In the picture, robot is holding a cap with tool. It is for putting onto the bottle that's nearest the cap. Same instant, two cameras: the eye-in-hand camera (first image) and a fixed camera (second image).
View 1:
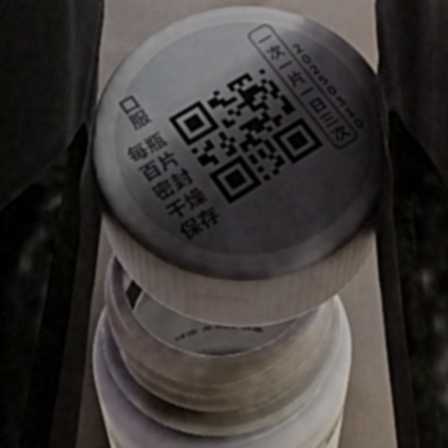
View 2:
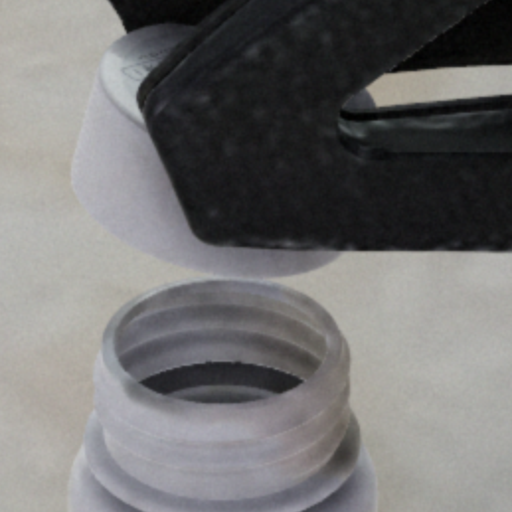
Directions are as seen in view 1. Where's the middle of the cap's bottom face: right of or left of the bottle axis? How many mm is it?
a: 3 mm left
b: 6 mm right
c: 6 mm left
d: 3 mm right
d

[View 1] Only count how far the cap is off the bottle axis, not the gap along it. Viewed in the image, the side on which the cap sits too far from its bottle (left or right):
Right

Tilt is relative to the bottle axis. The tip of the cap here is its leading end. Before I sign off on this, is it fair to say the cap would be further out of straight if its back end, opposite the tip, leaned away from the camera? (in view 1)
No

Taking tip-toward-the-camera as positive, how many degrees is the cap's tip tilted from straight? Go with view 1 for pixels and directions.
-12 degrees
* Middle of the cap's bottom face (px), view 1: (245, 186)
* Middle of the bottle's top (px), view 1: (221, 266)
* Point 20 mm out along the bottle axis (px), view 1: (216, 144)
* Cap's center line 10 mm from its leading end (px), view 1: (245, 138)
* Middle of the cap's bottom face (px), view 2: (214, 199)
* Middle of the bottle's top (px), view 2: (222, 339)
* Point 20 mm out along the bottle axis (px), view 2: (220, 152)
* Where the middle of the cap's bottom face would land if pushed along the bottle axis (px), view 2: (215, 324)
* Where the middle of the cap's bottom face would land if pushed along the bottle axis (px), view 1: (246, 264)

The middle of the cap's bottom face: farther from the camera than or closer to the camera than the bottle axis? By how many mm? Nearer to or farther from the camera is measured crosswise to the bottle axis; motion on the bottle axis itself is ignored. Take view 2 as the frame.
Farther, 2 mm

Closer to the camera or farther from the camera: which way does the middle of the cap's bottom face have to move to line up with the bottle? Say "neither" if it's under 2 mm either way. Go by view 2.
Closer

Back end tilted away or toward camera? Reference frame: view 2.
away

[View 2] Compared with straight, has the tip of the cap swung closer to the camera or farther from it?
closer
